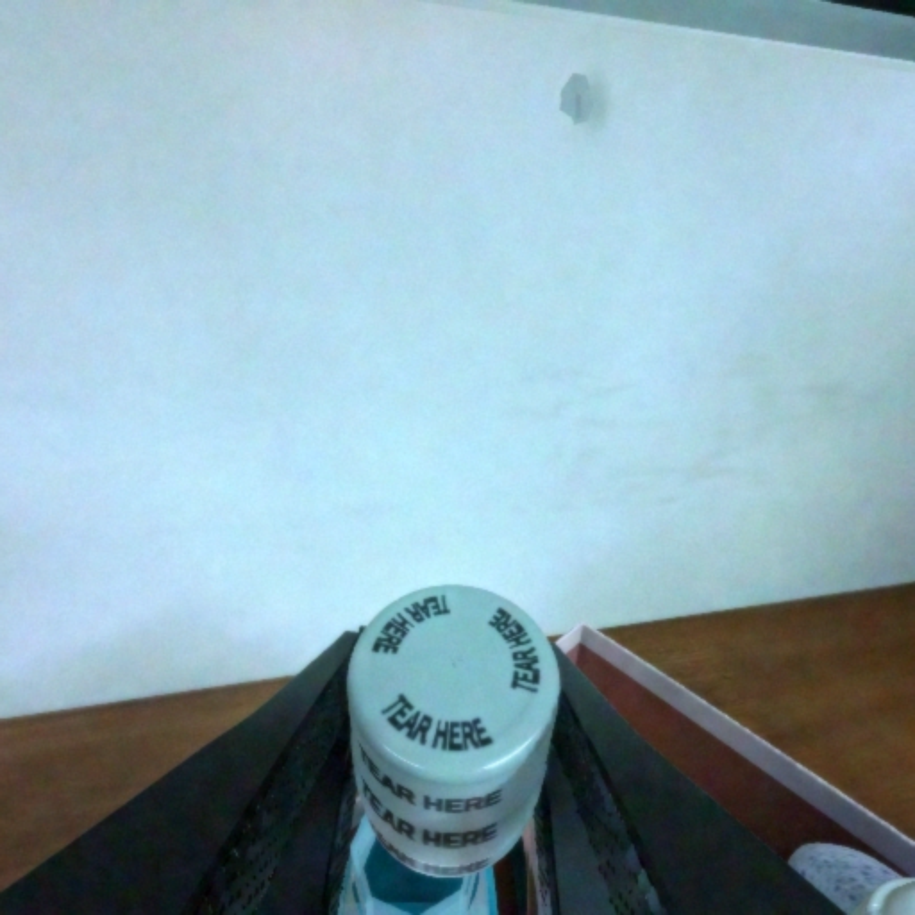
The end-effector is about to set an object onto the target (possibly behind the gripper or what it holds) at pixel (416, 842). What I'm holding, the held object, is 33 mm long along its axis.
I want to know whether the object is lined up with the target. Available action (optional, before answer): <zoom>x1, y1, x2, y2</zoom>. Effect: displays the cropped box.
<zoom>280, 485, 710, 915</zoom>
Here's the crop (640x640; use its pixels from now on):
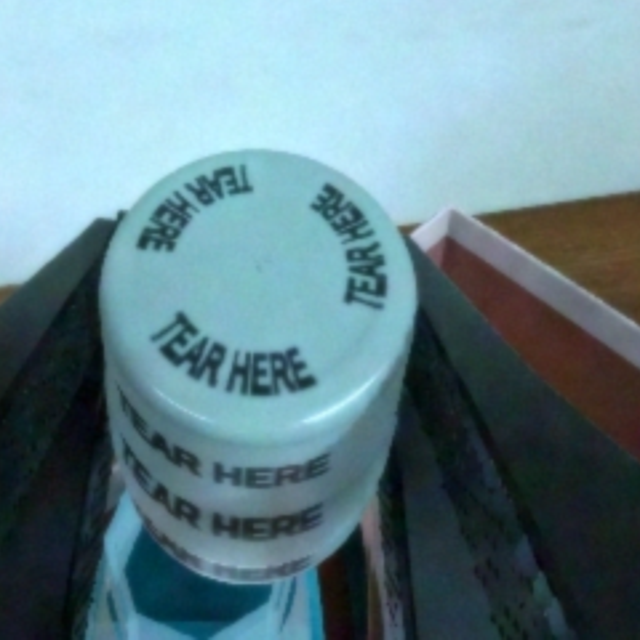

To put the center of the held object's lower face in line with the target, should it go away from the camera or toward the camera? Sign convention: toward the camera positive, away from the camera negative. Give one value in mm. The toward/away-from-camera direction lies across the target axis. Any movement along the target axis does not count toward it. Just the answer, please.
-0.3

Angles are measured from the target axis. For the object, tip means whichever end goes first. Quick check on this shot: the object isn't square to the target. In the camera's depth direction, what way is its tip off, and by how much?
Away from the camera, 8°
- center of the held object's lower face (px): [250, 422]
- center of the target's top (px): [202, 531]
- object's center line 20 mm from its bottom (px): [255, 333]
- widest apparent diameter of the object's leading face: 287 px
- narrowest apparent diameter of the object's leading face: 260 px
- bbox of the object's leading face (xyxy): [119, 301, 380, 587]
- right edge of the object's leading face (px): [378, 421]
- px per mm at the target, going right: 7.3
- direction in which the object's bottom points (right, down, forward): [-0.04, 0.84, 0.55]
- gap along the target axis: 24.2 mm
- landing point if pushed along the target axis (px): [246, 533]
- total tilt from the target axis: 8°
